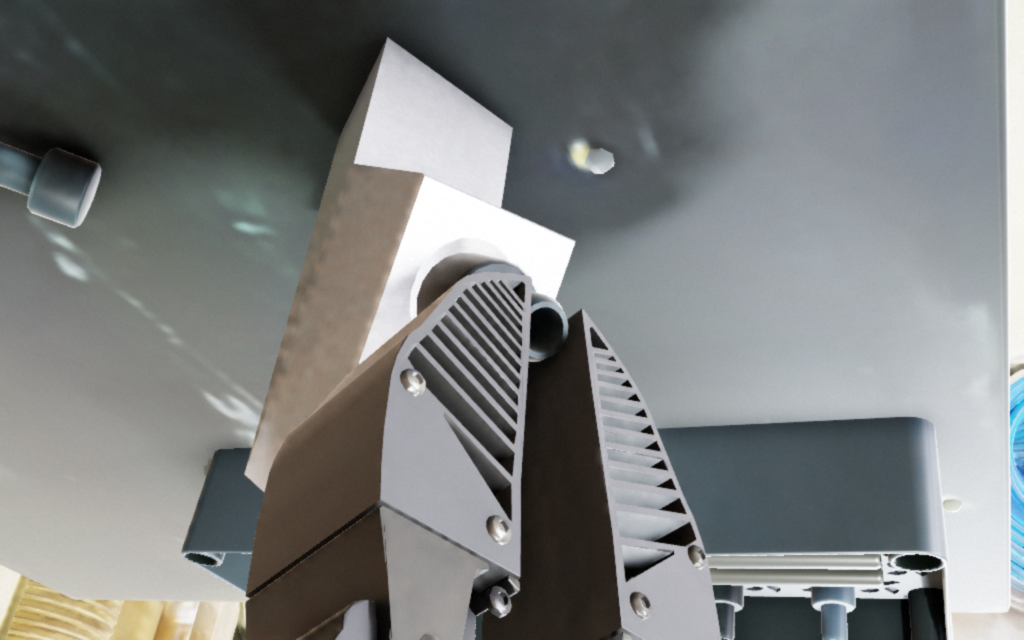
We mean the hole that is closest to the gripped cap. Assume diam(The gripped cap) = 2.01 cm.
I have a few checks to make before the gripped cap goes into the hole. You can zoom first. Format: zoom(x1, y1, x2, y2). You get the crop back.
zoom(360, 140, 630, 410)
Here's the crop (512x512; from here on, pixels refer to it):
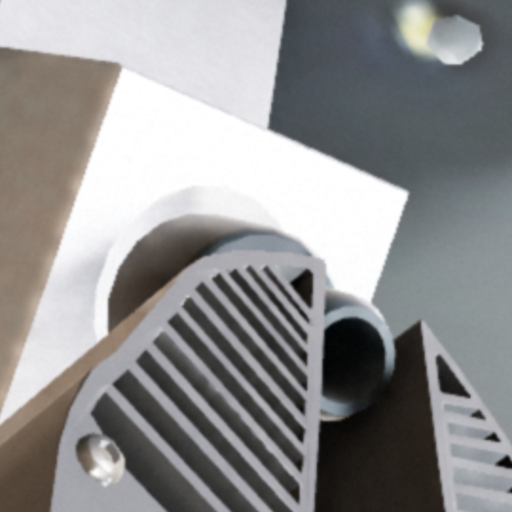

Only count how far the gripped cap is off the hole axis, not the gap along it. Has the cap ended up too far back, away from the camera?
No

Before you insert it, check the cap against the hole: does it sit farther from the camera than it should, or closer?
Closer

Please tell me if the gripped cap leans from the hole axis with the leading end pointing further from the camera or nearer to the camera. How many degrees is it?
further, 5 degrees

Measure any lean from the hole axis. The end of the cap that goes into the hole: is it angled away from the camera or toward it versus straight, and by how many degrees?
Away from the camera, 5°

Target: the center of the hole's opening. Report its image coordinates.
(200, 304)

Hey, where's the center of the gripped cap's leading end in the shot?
(192, 309)

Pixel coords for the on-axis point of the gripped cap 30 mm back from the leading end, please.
(342, 359)

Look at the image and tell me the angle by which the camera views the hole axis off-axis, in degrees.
33 degrees

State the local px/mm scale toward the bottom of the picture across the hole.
9.4

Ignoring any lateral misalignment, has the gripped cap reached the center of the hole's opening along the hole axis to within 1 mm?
no

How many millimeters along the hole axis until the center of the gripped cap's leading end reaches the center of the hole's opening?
4.4 mm

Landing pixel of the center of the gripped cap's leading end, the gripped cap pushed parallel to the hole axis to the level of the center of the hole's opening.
(170, 302)
